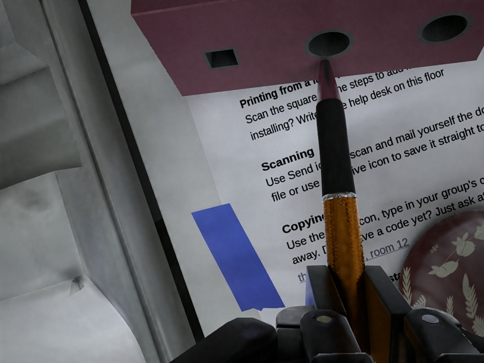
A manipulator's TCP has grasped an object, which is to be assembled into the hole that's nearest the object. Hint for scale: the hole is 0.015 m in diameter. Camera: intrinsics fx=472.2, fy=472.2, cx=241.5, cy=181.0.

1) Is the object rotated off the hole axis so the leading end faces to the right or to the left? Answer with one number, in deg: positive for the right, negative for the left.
-0.1
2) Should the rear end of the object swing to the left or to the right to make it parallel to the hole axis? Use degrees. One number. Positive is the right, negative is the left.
-0.1
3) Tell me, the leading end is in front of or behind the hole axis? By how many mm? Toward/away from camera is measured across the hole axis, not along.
Behind, 10.1 mm
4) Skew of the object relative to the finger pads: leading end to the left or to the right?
Left
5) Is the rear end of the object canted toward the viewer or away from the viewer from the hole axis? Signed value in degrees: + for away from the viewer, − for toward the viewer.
+1.4
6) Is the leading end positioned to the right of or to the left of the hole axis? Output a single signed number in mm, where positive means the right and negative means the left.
-2.2
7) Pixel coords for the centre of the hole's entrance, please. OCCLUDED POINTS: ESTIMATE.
[328, 44]
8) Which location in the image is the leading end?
[324, 61]
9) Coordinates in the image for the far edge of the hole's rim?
[329, 55]
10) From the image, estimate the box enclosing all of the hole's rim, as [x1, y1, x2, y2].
[308, 31, 349, 56]
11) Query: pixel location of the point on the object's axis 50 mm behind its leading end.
[337, 184]
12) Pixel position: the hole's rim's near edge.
[327, 32]
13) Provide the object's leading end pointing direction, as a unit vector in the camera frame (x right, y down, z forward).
[-0.04, -0.95, 0.30]
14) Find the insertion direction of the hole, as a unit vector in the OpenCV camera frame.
[-0.03, -0.95, 0.32]
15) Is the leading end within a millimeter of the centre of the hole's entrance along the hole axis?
Yes
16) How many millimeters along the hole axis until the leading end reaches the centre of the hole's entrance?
0.6 mm
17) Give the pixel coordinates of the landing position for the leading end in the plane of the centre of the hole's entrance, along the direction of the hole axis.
[324, 60]
